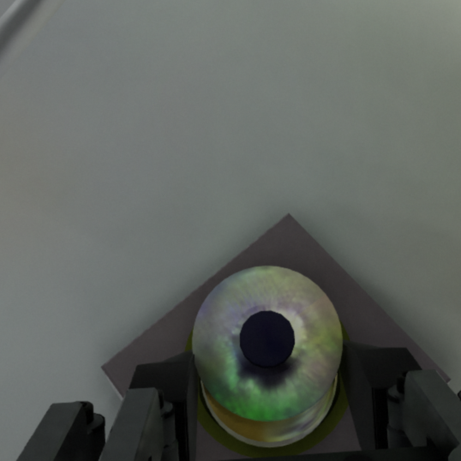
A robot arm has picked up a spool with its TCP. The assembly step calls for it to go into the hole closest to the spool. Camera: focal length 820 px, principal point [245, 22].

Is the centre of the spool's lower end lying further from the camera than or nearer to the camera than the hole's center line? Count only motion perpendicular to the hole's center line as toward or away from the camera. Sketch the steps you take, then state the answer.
Lower end at [268, 372], hole at [268, 363]
Gap along the axis ≈ 2.2 mm
Pushed straight in, it lands at [268, 375]
Its miss has a component of 11.0 px nearer to the camera
Scale that way ≈ 3.74 px/mm
Offset = 11.0 / 3.74 = 2.9 mm
Answer: Nearer
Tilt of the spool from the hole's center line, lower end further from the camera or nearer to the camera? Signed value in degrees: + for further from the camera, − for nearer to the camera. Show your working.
If it were straight, the spool would be seen about 16° from end-on
It's seen about 16° from end-on
Its rear end leans 16 - 16 = 0°
Answer: 0
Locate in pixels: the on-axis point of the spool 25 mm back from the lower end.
[267, 342]
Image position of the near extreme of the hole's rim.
[273, 446]
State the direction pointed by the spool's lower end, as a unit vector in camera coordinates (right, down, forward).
[0.04, 0.63, 0.77]
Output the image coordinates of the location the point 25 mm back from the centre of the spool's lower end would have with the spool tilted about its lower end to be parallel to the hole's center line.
[267, 342]
